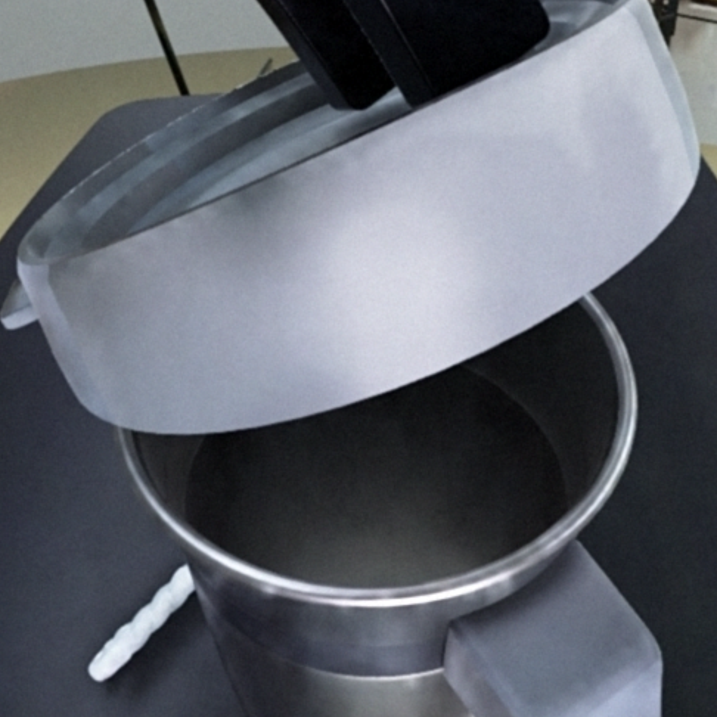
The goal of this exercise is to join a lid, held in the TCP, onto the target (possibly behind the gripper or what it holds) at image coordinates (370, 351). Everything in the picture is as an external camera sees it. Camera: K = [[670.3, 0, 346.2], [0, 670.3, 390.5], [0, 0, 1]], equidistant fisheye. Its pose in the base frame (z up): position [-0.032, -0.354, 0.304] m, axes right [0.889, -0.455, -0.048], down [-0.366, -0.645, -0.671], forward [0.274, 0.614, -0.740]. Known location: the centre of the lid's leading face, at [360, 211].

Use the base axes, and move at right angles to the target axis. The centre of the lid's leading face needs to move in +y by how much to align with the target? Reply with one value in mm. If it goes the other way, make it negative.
-7.2
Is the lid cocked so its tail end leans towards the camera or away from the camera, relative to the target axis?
Away
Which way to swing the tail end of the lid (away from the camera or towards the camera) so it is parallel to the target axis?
Towards
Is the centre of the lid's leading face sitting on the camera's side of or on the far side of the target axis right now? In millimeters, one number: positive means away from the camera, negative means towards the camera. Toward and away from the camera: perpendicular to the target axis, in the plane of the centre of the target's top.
7.8
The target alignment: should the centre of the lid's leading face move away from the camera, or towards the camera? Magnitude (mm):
Towards, 7.8 mm
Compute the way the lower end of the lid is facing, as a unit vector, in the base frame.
[0.22, -0.34, -0.92]
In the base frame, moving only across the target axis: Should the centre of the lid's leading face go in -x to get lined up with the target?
Yes
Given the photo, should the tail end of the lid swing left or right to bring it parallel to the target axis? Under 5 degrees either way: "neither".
Right
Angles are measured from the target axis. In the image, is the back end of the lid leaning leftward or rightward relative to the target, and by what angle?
Leftward, 20°
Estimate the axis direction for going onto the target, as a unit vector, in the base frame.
[0.00, 0.00, -1.00]
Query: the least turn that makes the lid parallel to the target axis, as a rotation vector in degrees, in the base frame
[20, 13, 0]
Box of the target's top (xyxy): [108, 207, 638, 602]
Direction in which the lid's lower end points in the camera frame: [0.39, 0.75, 0.53]
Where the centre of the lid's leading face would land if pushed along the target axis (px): [365, 318]
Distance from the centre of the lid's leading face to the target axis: 7.8 mm
